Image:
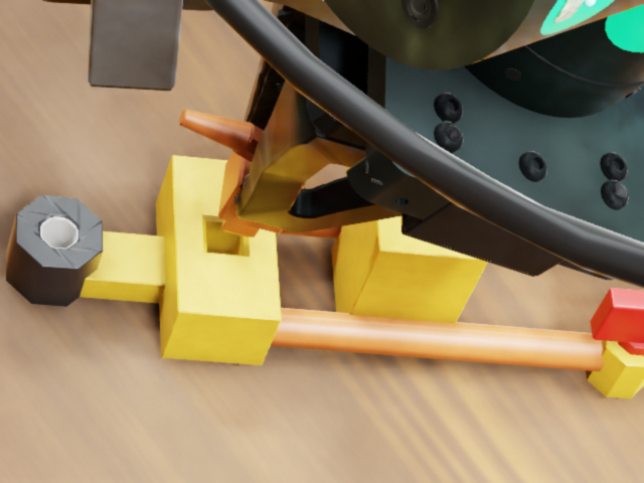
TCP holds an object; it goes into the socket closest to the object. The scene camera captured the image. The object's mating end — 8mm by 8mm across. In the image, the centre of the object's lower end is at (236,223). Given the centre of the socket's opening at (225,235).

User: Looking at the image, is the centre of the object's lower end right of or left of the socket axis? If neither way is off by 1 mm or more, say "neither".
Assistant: right

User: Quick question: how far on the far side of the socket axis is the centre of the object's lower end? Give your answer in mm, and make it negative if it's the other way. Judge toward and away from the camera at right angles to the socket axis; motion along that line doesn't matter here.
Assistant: 1.3

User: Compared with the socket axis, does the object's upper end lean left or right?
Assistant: right

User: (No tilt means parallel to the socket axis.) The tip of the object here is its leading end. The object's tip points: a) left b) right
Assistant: a

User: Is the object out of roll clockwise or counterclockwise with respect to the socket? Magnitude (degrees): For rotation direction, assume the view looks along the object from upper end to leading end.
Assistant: clockwise, 8 deg

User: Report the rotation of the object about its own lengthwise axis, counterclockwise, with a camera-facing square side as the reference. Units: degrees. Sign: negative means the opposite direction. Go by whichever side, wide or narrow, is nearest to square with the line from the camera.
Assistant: 22

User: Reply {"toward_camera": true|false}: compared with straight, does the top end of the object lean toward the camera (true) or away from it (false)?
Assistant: {"toward_camera": true}
